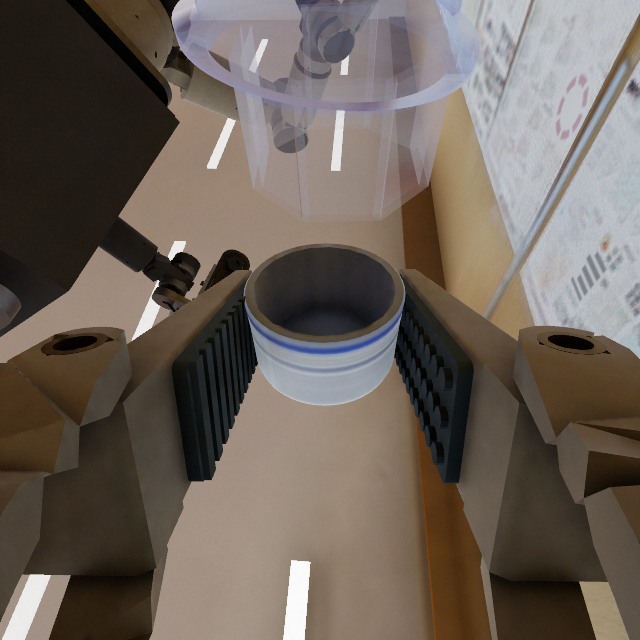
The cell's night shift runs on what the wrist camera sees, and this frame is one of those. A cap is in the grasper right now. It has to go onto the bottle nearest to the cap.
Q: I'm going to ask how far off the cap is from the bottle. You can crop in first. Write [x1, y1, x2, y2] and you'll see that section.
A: [120, 10, 490, 380]
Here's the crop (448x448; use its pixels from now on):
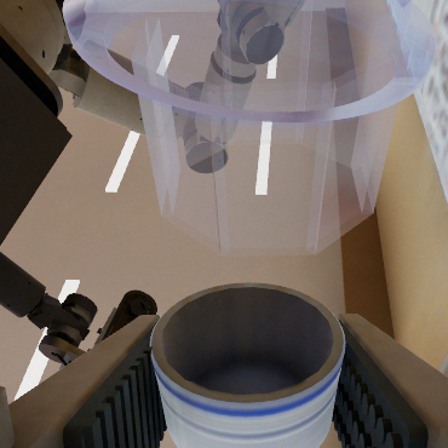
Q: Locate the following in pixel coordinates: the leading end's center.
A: [247, 333]
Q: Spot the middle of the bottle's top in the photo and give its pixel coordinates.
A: [267, 190]
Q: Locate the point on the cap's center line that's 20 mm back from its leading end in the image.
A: [248, 411]
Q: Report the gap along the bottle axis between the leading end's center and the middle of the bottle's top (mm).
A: 26.1 mm
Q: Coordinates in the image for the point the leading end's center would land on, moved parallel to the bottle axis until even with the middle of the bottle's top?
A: [243, 199]
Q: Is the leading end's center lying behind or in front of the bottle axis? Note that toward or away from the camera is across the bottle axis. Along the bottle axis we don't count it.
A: In front
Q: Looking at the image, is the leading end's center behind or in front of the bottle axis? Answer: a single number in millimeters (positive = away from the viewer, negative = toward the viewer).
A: -2.0
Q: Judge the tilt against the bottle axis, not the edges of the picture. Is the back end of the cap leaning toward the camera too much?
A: Yes
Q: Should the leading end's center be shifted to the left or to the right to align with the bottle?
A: Right
